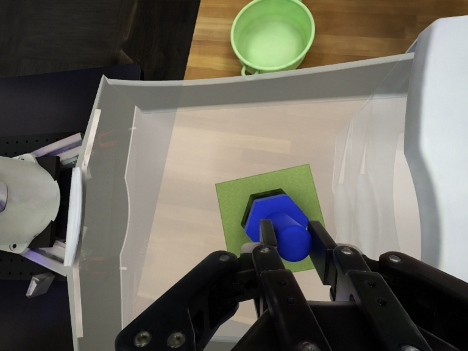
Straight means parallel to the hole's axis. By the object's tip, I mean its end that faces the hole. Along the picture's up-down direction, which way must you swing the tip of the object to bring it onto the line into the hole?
Downward
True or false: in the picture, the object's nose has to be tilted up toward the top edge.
False
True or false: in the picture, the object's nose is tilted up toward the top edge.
True
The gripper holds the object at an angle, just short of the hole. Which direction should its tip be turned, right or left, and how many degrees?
Right, 12 degrees
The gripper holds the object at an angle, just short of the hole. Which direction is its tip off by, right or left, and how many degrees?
Left, 12 degrees
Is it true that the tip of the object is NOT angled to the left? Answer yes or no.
no
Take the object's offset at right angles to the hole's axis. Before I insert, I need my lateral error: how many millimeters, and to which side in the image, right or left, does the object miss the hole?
1.9 mm, right
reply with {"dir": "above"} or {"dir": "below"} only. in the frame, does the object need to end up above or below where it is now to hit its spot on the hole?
{"dir": "above"}
